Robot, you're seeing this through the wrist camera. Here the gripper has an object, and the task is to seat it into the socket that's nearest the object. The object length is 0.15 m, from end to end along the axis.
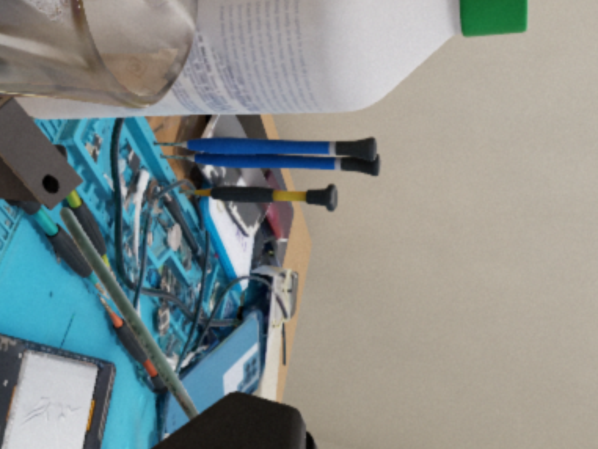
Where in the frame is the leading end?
(64, 212)
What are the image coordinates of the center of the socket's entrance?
(50, 184)
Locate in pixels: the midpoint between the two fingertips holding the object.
(275, 415)
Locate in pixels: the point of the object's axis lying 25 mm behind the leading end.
(84, 244)
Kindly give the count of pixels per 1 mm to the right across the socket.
2.5
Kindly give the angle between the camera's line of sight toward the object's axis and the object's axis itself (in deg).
28°
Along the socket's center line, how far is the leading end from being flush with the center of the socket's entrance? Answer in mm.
Hard to tell when looking along the axis: probably 9 to 36 mm. A look from the side would help.
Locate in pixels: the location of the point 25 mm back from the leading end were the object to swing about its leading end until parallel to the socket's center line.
(83, 225)
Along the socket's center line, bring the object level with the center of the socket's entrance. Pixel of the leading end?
(48, 200)
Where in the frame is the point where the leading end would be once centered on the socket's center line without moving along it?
(67, 194)
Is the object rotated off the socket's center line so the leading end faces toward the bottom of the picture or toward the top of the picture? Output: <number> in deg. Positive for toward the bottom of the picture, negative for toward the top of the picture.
-14
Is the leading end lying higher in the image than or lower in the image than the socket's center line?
Lower
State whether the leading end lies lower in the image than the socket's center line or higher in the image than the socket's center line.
Lower
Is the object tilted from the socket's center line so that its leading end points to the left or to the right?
Left
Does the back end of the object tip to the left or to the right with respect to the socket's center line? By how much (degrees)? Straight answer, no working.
Right, 2°
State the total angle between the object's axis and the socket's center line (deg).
14°
